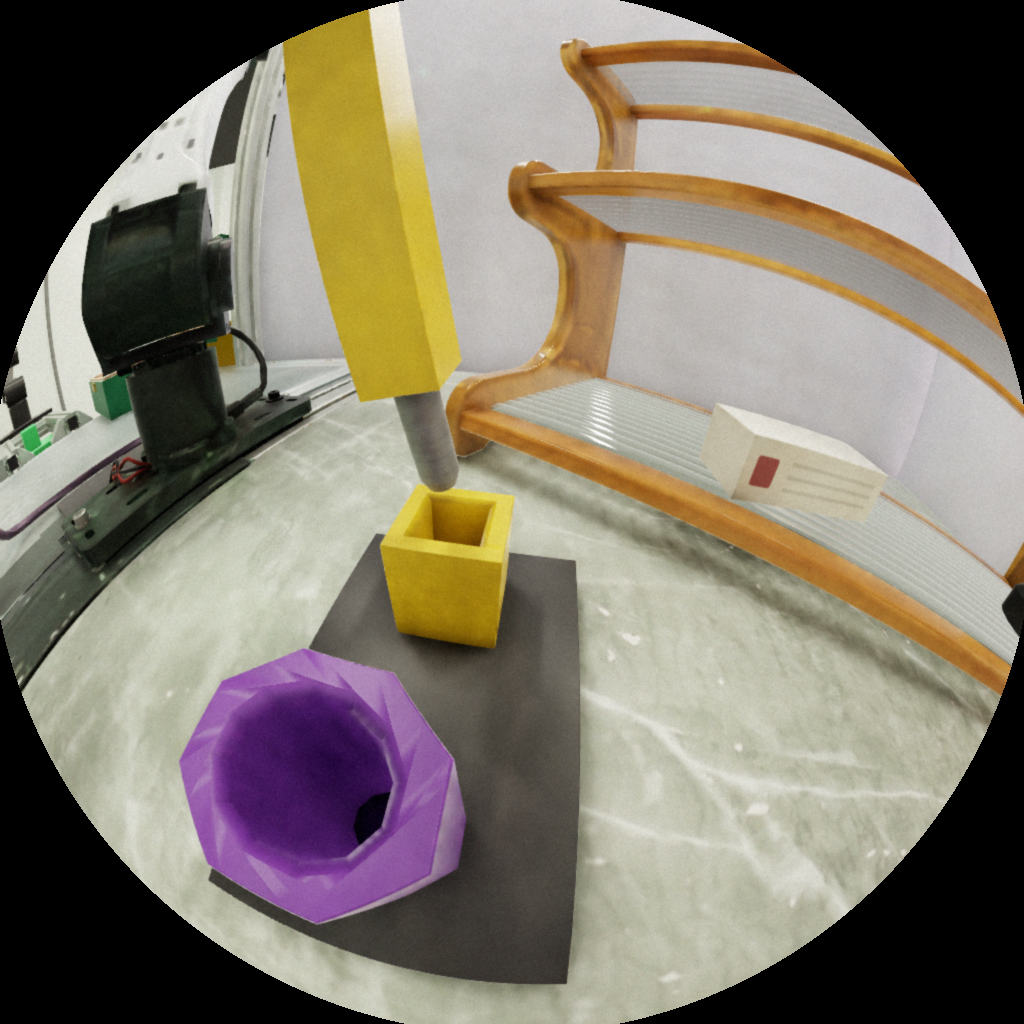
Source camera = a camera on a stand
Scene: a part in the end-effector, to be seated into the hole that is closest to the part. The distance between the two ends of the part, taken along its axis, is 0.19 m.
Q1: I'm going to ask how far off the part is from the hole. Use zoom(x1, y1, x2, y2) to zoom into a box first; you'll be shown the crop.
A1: zoom(270, 300, 610, 640)
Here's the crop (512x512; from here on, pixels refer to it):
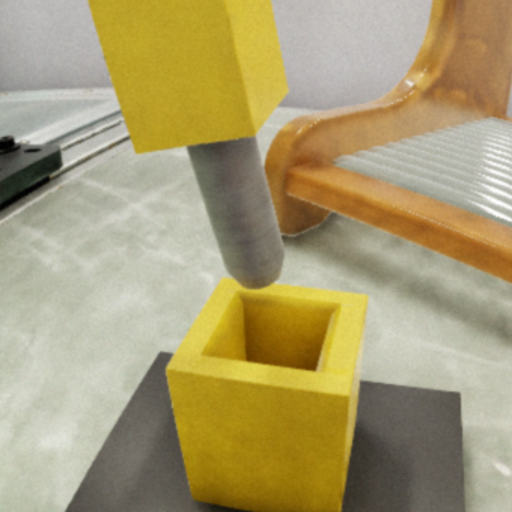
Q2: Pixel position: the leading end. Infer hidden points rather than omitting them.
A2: [260, 277]
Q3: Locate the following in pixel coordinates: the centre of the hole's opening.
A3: [275, 327]
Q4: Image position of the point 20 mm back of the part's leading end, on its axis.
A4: [220, 137]
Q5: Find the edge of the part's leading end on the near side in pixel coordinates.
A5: [260, 292]
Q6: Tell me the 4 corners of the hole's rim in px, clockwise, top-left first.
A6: [238, 292], [338, 304], [321, 369], [205, 353]
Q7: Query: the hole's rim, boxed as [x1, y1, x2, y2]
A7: [205, 292, 338, 369]
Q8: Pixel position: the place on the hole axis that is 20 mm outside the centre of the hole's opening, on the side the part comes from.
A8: [275, 204]
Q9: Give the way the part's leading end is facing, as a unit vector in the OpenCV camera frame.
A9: [0.13, 0.75, 0.65]
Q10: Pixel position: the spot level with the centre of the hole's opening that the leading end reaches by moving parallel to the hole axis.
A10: [262, 349]
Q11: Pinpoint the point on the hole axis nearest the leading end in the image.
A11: [275, 257]
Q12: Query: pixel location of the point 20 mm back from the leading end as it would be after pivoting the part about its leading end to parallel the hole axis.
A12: [260, 128]
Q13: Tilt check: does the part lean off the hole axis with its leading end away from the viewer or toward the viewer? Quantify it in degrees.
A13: 5 deg away
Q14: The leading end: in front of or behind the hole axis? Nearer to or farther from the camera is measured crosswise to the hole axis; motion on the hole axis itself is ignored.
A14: in front
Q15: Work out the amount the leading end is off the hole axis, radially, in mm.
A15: 5.8
